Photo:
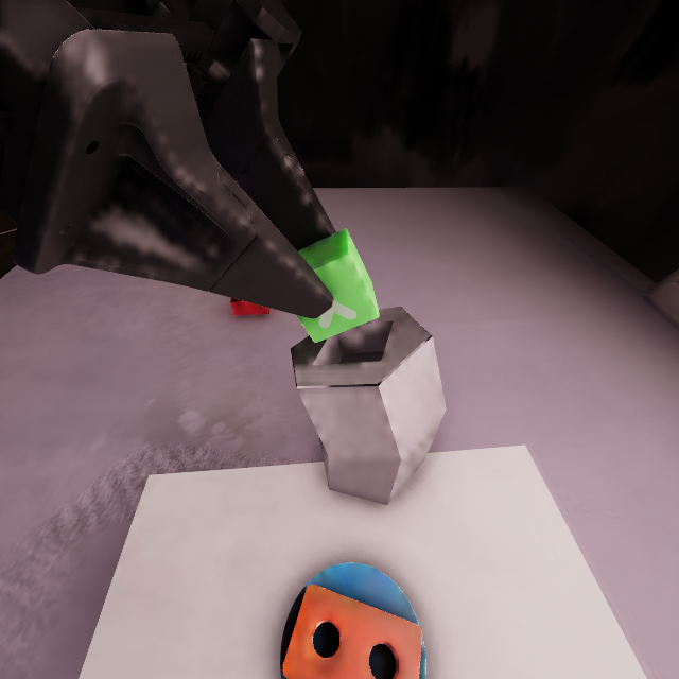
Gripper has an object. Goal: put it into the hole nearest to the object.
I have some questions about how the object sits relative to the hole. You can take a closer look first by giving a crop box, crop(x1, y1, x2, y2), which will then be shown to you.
crop(220, 200, 420, 400)
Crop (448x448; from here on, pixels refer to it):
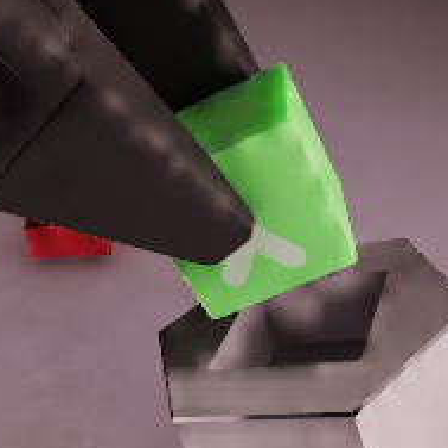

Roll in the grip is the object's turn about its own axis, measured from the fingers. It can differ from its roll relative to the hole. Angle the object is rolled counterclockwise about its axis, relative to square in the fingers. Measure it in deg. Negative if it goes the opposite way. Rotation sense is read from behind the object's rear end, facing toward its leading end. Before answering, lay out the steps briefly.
Across its leading end, its midline runs from (215, 279) to (350, 222)
Square in the fingers, that would run from (217, 269) to (350, 231)
So it's rolled about 13° counterclockwise
Final answer: 13

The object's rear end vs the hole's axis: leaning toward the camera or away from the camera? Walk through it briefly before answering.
If it were straight, the object would be seen about 65° from end-on
It's seen about 61° from end-on
Its rear end leans 65 - 61 = 4° toward the camera, so its leading end points away from the camera
Final answer: toward

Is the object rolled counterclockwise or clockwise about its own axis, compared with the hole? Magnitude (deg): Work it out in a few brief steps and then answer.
Across its leading end, its midline runs from (215, 279) to (350, 222)
Matched to the hole, that would run from (218, 266) to (349, 234)
So it's rolled about 16° counterclockwise
Final answer: counterclockwise, 16°

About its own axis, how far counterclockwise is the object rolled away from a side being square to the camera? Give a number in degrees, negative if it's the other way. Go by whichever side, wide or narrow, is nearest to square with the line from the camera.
-13

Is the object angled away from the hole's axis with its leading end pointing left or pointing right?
right

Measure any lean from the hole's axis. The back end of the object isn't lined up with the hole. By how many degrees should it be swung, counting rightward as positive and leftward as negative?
+9°
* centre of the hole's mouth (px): (301, 318)
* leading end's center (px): (281, 251)
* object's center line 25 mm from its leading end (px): (216, 133)
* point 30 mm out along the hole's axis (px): (254, 174)
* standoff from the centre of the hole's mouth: 14.9 mm
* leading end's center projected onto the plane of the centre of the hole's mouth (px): (303, 318)
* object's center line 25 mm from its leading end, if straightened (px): (238, 120)
